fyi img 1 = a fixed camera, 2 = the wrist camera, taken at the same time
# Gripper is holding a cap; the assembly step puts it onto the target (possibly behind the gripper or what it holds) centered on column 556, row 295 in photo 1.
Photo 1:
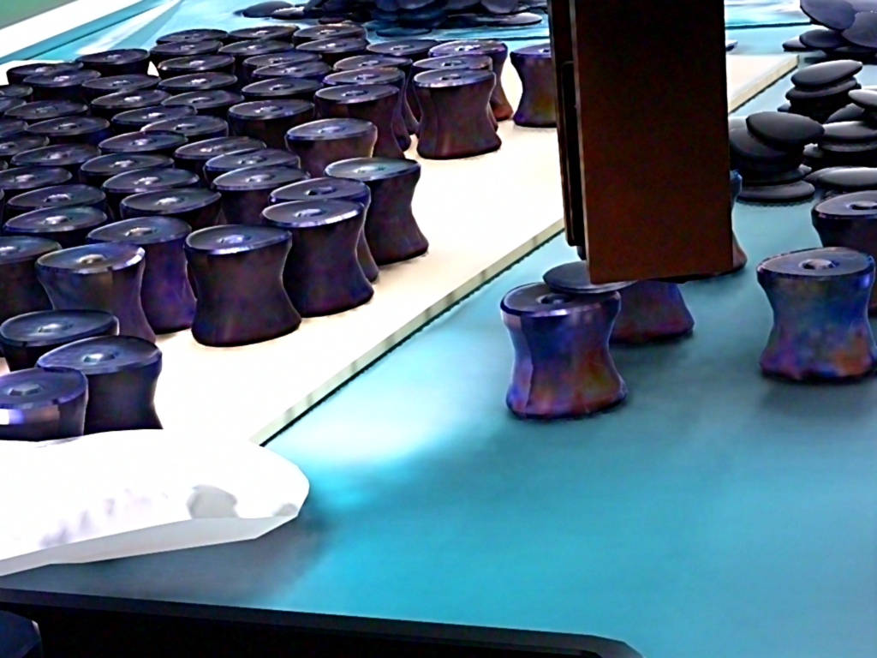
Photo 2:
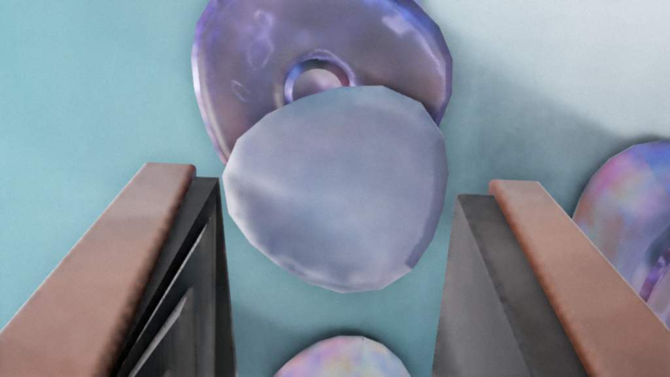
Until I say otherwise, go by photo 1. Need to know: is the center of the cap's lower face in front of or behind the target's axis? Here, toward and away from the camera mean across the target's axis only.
behind
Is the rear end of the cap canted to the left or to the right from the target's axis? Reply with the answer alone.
left
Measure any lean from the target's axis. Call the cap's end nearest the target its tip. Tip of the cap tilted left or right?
Right
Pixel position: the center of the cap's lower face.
[595, 278]
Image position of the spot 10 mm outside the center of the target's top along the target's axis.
[553, 245]
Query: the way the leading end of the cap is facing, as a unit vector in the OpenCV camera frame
[0.11, 0.96, 0.27]
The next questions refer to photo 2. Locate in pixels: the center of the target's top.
[317, 95]
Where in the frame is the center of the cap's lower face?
[340, 188]
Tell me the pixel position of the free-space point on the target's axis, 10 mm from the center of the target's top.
[316, 133]
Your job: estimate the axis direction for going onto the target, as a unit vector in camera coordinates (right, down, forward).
[-0.02, -0.41, 0.91]
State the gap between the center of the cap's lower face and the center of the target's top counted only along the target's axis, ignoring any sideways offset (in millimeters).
2 mm
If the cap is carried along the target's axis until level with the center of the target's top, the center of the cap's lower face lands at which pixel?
[340, 180]
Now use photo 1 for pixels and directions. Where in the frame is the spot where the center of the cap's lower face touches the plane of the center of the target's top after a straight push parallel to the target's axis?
[596, 288]
